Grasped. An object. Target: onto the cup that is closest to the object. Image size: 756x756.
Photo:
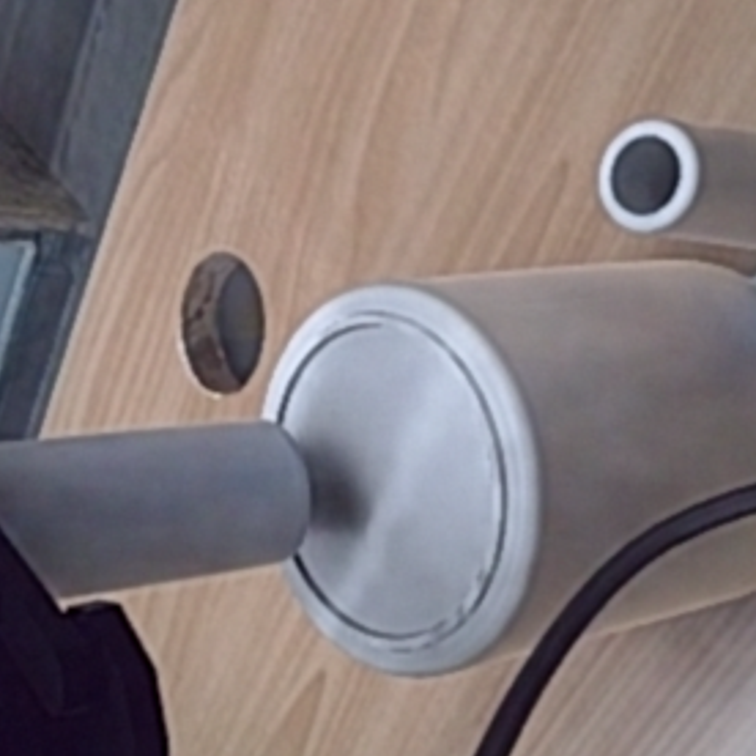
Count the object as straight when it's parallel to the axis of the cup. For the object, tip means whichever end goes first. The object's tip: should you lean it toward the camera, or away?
away

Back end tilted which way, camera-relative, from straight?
Away from the camera.

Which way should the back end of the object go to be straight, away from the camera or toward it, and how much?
Toward the camera, 11 degrees.

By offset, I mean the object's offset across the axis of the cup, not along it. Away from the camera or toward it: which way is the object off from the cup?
away

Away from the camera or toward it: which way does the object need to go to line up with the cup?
toward

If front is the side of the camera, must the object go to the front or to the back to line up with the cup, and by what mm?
To the front, 13.1 mm.
